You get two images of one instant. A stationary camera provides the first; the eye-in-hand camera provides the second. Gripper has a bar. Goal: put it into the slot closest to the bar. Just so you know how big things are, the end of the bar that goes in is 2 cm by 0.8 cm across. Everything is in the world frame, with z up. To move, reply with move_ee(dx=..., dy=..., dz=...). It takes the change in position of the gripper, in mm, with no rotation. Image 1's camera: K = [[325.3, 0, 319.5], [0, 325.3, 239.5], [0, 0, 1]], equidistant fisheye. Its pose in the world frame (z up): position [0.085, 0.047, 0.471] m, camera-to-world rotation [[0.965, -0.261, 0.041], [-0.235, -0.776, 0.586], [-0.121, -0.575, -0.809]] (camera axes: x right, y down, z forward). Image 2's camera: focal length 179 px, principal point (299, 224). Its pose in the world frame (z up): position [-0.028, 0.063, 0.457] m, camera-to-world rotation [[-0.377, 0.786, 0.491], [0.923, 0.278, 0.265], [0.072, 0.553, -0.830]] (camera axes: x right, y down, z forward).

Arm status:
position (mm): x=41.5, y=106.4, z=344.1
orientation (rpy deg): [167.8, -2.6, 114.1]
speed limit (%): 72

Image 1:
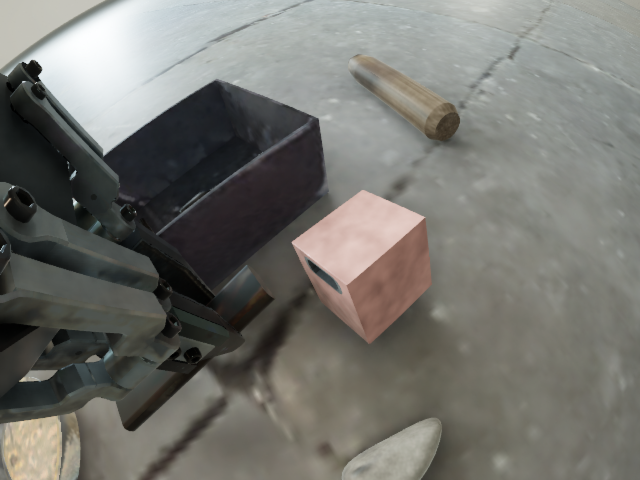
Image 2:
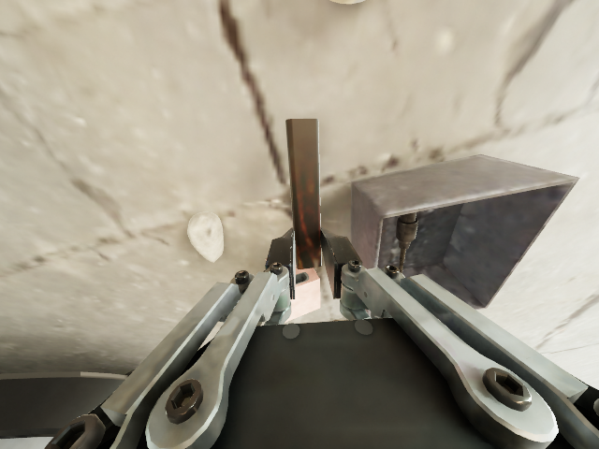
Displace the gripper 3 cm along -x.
move_ee(dx=-30.0, dy=0.0, dz=0.0)
